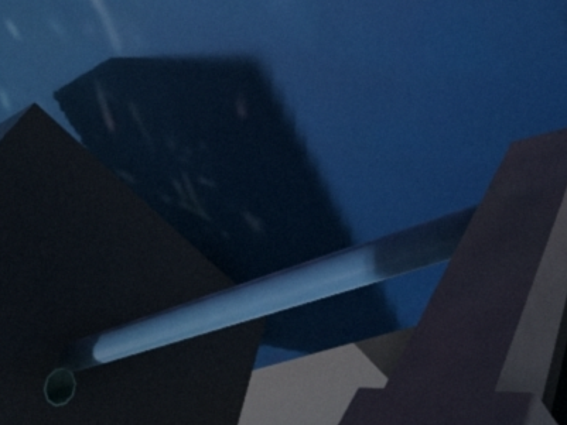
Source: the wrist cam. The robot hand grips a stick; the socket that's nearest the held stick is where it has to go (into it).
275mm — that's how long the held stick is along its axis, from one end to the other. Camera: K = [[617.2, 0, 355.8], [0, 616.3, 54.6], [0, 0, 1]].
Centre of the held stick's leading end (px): [72, 356]
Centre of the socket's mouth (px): [60, 386]
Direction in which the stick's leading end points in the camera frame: [-0.78, 0.41, 0.47]
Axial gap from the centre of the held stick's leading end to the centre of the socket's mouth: 2.7 mm
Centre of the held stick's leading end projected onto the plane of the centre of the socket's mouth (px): [65, 359]

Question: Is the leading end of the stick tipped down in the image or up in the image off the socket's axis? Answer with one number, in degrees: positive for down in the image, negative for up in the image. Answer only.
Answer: -1

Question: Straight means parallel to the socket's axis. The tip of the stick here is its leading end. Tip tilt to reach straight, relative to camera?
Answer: 5° toward the camera.

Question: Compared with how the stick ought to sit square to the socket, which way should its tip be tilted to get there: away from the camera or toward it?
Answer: Toward it

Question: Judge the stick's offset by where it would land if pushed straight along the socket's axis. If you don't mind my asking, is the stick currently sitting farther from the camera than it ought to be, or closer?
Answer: farther

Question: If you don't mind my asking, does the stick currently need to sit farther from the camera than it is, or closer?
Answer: closer
